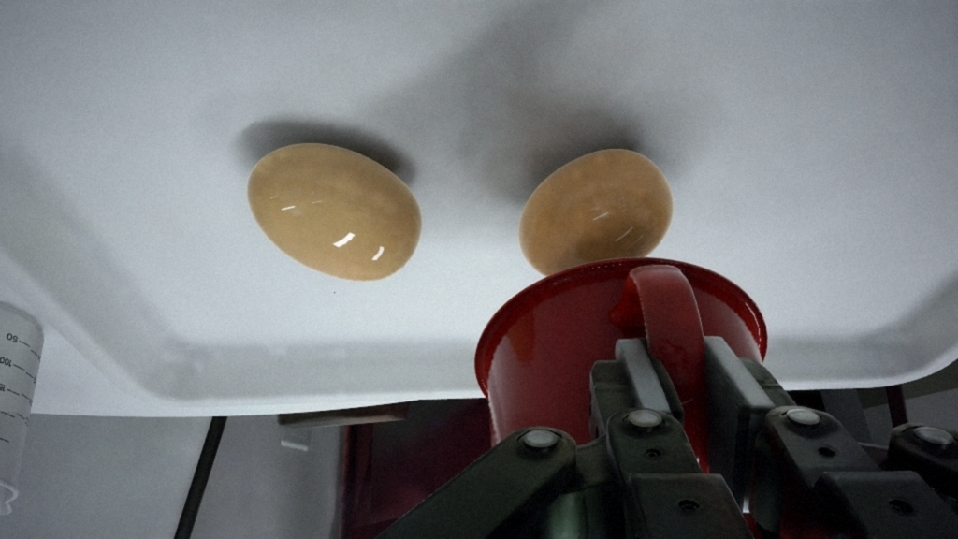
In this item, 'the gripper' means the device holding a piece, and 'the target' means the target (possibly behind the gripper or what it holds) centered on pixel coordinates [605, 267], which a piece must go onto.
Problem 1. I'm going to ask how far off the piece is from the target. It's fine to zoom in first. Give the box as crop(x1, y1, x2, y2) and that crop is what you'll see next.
crop(410, 129, 820, 539)
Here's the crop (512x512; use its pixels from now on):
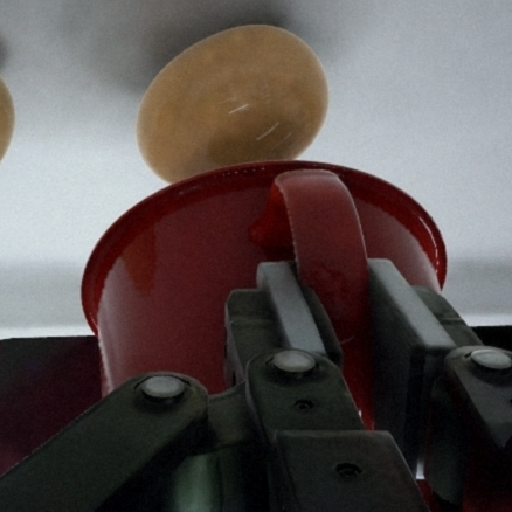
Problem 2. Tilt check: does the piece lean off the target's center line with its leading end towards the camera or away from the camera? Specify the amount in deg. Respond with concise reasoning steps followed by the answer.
Leading end at (257, 282)
10 mm back along its center line: (263, 313)
If it were straight, that would be at (262, 318)
The difference has a component of 3.8 px towards the camera
At about 1.38 px/mm, that's 3.8 / 1.38 = 2.8 mm
Its rear end leans asin(2.8 / 10) = 16° that way, so its leading end points away from the camera
Answer: Away, 16 degrees
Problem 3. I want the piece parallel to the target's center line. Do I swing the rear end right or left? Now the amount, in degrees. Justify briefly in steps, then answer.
Leading end at (257, 282)
10 mm back along its center line: (263, 313)
If it were straight, that would be at (262, 318)
The difference has a component of 1.3 px right
At about 4.02 px/mm, that's 1.3 / 4.02 = 0.3 mm
Its rear end leans asin(0.3 / 10) = 2° that way, so its leading end points left
Answer: Left, 2 degrees
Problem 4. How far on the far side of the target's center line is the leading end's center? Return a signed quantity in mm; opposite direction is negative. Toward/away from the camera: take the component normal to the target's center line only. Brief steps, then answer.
Leading end at (257, 282), target at (244, 172)
Gap along the axis ≈ 34.9 mm
Pushed straight on, it lands at (241, 166)
Its miss has a component of 7.2 px towards the camera
Scale that way ≈ 1.74 px/mm
Offset = 7.2 / 1.74 = 4.1 mm
Answer: -4.1
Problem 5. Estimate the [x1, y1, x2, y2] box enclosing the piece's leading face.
[83, 156, 437, 379]
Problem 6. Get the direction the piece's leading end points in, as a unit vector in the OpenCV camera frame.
[0.00, -0.70, 0.71]
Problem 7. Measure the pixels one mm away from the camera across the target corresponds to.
1.7
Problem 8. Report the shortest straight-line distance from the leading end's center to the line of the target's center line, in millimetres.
4.1 mm
